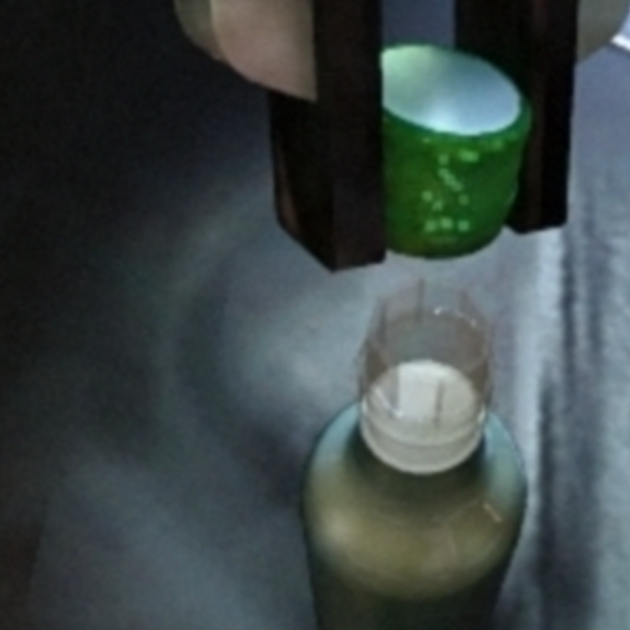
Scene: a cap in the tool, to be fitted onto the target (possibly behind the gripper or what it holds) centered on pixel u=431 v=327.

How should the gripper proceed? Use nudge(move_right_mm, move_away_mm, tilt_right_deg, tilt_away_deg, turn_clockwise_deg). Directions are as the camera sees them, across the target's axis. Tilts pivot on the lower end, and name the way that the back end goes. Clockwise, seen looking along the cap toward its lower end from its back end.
nudge(3.2, -7.9, -6, -15, 0)

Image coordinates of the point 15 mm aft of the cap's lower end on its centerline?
(437, 118)

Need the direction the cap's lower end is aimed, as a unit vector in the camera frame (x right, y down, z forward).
[-0.26, 0.71, 0.66]

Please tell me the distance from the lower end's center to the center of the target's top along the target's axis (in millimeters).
21.8 mm

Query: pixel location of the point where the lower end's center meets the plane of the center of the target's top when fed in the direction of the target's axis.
(414, 284)
